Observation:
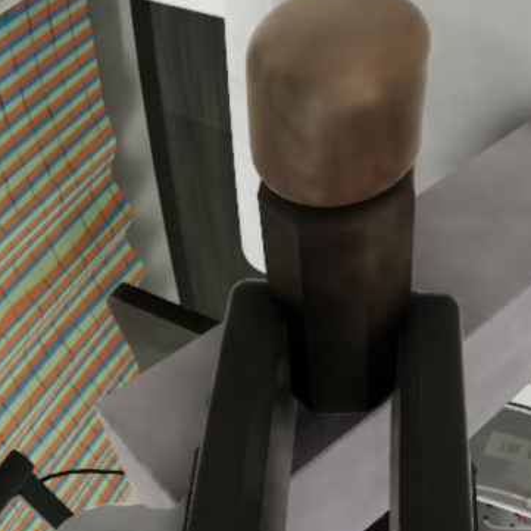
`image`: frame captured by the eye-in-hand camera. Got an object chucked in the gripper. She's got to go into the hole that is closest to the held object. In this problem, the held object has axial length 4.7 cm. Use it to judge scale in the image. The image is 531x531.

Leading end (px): (345, 371)
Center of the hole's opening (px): (265, 392)
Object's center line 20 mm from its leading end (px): (337, 255)
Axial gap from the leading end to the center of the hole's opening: 10.4 mm
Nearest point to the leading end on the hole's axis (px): (257, 343)
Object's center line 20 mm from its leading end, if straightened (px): (341, 254)
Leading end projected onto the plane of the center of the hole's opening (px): (347, 419)
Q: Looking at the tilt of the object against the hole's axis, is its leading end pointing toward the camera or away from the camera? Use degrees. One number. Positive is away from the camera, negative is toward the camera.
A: 0
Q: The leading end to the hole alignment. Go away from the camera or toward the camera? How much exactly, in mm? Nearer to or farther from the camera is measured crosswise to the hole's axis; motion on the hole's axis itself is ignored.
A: 5.3 mm away
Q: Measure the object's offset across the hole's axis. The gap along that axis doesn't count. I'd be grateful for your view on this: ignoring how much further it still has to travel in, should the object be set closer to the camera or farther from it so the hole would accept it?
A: farther
